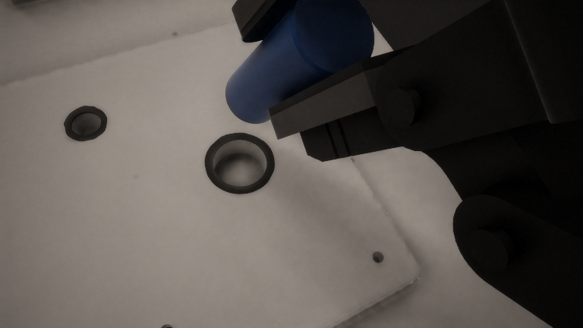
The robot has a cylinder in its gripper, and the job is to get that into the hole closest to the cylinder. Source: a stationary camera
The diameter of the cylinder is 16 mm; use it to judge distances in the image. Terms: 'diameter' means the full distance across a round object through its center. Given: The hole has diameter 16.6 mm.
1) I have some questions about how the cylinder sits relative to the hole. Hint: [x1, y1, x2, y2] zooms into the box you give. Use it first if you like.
[130, 0, 420, 290]
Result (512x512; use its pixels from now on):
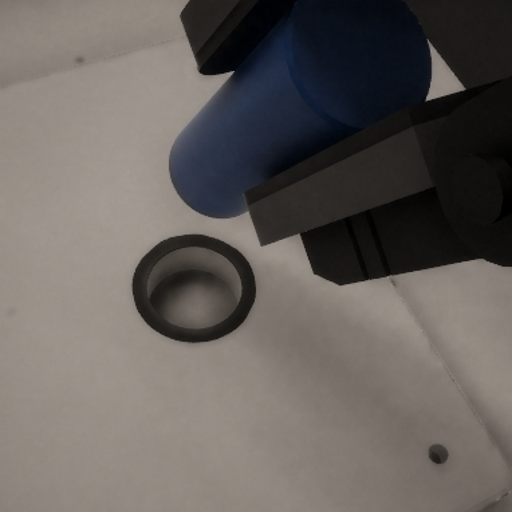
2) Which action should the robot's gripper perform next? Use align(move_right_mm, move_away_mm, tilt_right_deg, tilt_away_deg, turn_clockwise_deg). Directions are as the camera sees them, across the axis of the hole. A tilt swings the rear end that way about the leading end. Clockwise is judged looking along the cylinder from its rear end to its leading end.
align(-2.4, -8.6, -15, 22, 0)
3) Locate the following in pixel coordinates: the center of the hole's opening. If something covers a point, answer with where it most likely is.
[194, 286]
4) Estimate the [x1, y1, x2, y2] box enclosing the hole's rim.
[146, 245, 242, 328]
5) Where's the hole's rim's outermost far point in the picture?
[198, 245]
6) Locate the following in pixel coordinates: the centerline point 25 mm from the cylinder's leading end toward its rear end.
[273, 124]
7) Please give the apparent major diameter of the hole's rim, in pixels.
96 px
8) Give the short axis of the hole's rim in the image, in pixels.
83 px
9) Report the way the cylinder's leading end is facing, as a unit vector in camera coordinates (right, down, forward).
[-0.36, 0.08, 0.93]
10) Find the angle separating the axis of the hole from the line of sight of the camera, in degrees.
28°
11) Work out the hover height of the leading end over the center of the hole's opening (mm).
23.3 mm
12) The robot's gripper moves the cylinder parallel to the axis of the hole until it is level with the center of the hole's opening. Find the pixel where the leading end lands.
[211, 245]
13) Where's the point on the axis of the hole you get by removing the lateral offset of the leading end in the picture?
[199, 213]
